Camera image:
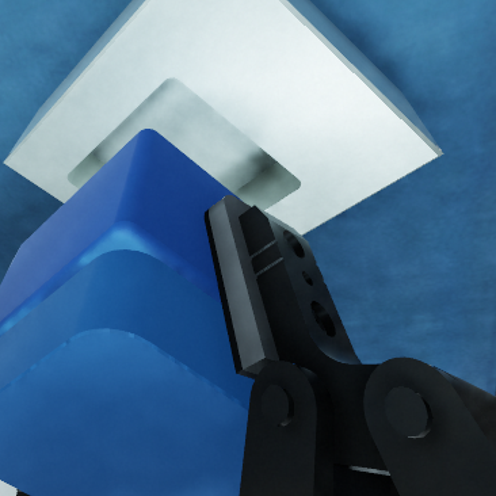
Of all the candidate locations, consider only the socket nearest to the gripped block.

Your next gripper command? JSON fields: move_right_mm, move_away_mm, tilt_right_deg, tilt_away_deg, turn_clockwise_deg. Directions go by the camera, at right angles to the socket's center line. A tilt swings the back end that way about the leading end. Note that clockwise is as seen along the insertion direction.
{"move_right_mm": 3.5, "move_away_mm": 5.6, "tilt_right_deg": -1, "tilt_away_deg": 5, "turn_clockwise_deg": 0}
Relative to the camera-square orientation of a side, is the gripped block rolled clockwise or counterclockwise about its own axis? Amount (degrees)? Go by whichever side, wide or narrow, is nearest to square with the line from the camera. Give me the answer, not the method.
clockwise, 36°
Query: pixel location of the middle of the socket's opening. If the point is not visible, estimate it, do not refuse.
[179, 181]
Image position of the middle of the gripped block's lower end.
[158, 253]
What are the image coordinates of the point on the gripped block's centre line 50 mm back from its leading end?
[134, 436]
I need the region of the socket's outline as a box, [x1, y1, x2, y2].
[63, 73, 305, 261]
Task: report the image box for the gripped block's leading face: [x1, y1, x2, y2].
[16, 122, 313, 348]
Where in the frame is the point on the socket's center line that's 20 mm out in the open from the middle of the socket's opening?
[174, 219]
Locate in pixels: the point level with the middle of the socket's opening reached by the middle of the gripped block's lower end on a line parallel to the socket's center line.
[172, 169]
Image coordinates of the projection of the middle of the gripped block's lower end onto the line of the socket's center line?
[168, 266]
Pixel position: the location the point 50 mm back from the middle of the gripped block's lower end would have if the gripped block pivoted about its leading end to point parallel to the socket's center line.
[128, 445]
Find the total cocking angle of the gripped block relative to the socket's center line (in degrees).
5°
